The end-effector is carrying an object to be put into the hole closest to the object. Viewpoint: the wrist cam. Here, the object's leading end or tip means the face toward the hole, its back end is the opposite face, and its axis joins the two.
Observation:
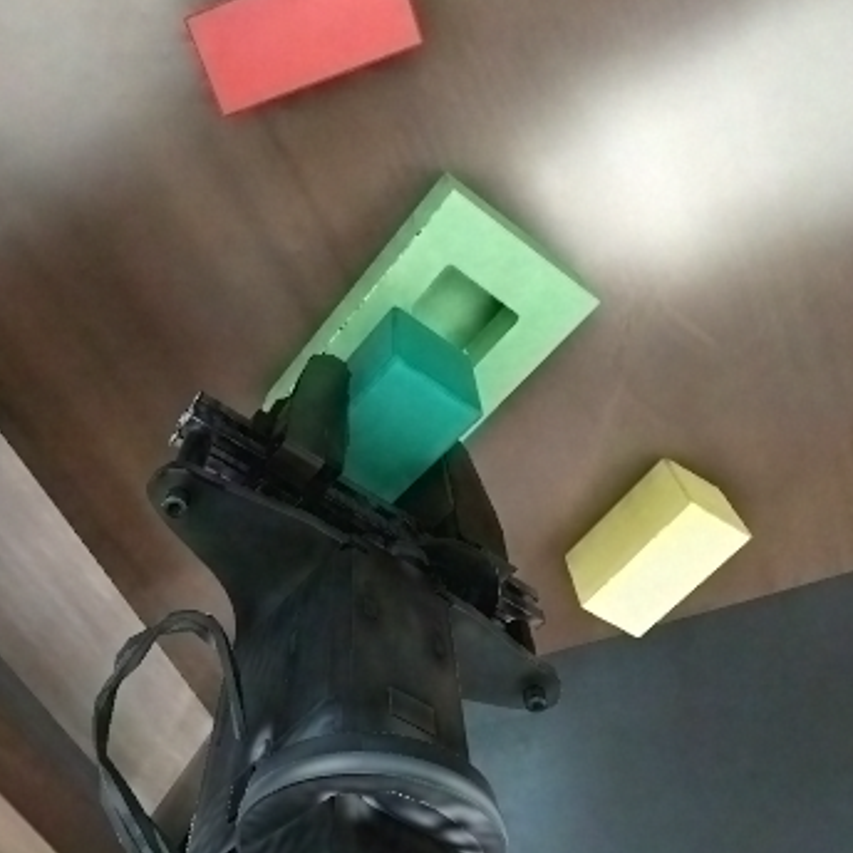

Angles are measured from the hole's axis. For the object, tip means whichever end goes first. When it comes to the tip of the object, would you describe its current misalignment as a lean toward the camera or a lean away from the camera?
Toward

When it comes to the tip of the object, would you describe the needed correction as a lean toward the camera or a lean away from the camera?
Away

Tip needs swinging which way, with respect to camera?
Away from the camera.

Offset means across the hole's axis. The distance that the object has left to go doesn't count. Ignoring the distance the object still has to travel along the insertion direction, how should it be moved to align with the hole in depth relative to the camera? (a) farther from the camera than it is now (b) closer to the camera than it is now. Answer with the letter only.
b

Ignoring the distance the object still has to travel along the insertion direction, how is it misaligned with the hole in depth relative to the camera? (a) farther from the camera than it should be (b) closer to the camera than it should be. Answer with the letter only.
a

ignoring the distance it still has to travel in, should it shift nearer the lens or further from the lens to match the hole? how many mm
nearer the lens, 1.7 mm

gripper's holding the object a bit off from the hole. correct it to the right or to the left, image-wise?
to the right

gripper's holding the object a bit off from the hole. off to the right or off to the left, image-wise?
to the left

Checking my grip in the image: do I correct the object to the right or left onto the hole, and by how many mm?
Right, 17.3 mm
